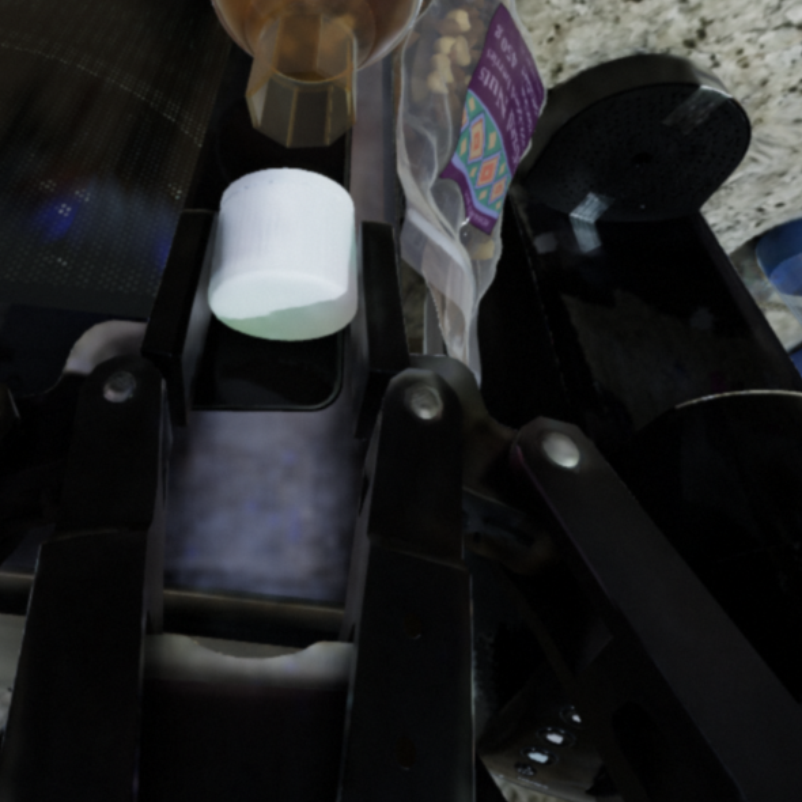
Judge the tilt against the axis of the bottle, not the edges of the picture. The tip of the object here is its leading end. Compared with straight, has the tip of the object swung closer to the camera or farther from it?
closer

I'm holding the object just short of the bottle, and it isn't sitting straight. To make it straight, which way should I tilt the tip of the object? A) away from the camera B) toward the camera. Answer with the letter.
A

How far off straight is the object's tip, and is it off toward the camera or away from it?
5°, toward the camera

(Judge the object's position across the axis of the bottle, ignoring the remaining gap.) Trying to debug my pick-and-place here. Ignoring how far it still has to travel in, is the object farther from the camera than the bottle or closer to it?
Farther

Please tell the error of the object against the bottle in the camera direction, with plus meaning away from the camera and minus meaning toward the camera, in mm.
+15.8 mm

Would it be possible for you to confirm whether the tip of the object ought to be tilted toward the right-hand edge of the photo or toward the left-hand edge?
It ought to be tilted toward the right-hand edge.
